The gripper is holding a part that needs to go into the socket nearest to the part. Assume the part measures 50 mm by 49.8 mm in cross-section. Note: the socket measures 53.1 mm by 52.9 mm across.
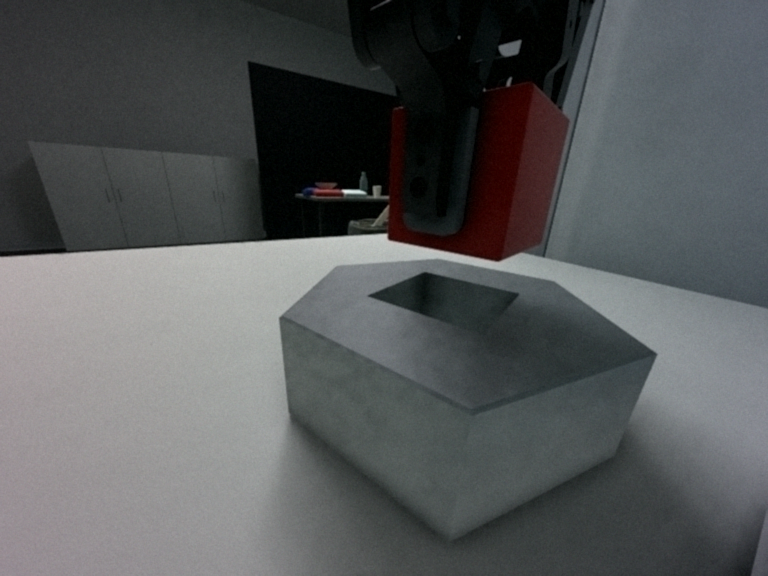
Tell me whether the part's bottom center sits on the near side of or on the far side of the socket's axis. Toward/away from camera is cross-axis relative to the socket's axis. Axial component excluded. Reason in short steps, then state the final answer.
Bottom at (465, 243), socket at (446, 294)
Gap along the axis ≈ 24.2 mm
Pushed straight in, it lands at (458, 293)
Its miss has a component of 2.4 px to the far side
Scale that way ≈ 0.73 px/mm
Offset = 2.4 / 0.73 = 3.3 mm
So: Far side

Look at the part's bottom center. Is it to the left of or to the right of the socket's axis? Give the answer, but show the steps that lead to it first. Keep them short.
Bottom at (465, 243), socket at (446, 294)
Gap along the axis ≈ 24.2 mm
Pushed straight in, it lands at (458, 293)
Its miss has a component of 11.8 px right
Scale that way ≈ 2.19 px/mm
Offset = 11.8 / 2.19 = 5.4 mm
So: Right

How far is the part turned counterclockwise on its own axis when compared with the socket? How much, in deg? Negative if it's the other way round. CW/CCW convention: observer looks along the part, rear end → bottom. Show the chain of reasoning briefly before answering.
Across its bottom, its midline runs from (419, 235) to (524, 252)
Matched to the socket, that would run from (417, 235) to (525, 252)
So it's rolled about 5° clockwise
So: -5

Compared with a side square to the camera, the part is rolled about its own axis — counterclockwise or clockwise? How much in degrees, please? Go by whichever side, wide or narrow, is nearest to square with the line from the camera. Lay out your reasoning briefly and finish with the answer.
Across its bottom, its midline runs from (419, 235) to (524, 252)
Square to the camera, that would run from (410, 238) to (526, 248)
So it's rolled about 26° clockwise
So: 26° clockwise

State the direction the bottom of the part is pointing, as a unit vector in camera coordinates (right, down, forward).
[-0.04, 0.94, 0.34]

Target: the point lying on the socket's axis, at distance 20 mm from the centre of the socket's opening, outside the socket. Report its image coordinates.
(451, 252)

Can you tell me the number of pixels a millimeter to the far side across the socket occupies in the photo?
0.7

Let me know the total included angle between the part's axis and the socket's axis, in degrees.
0
